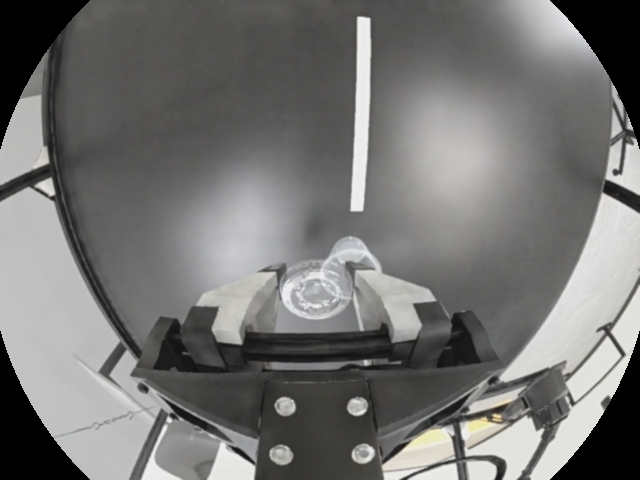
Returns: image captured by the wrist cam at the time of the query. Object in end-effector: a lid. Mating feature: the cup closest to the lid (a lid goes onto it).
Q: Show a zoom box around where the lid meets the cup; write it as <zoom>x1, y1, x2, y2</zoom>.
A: <zoom>240, 150, 450, 360</zoom>
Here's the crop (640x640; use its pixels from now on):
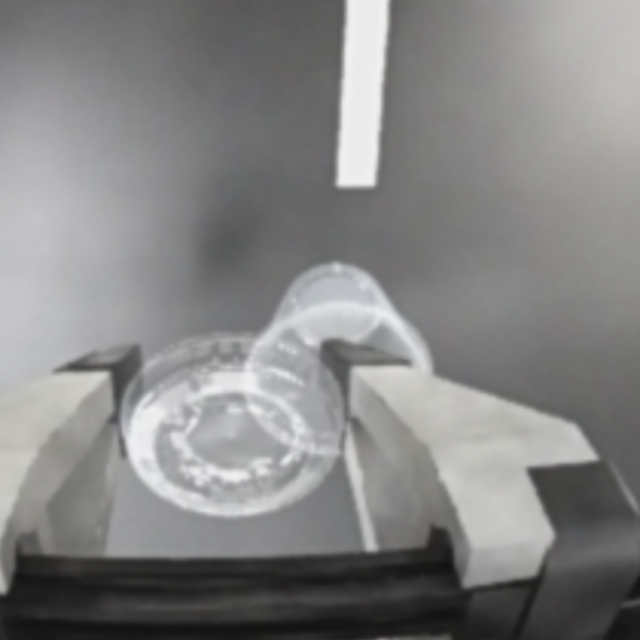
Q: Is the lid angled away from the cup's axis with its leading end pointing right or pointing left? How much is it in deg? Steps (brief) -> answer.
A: Leading end at (232,424)
10 mm back along its center line: (233,458)
If it were straight, that would be at (227,456)
The difference has a component of 5.6 px right
At about 5.04 px/mm, that's 5.6 / 5.04 = 1.1 mm
Its back end leans asin(1.1 / 10) = 6° that way, so its leading end points left
Answer: Left, 6°
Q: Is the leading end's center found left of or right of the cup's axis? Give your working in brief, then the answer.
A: Leading end at (232,424), cup at (338,386)
Gap along the axis ≈ 15.3 mm
Pushed straight on, it lands at (239,381)
Its miss has a component of 99.1 px left
Scale that way ≈ 4.42 px/mm
Offset = 99.1 / 4.42 = 22.4 mm
Answer: Left
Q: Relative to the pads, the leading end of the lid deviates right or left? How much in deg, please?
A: 0°
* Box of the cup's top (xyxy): [241, 302, 433, 457]
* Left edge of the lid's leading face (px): (120,424)
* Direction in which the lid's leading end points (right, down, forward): [-0.02, -0.51, 0.86]
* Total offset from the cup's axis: 22.4 mm
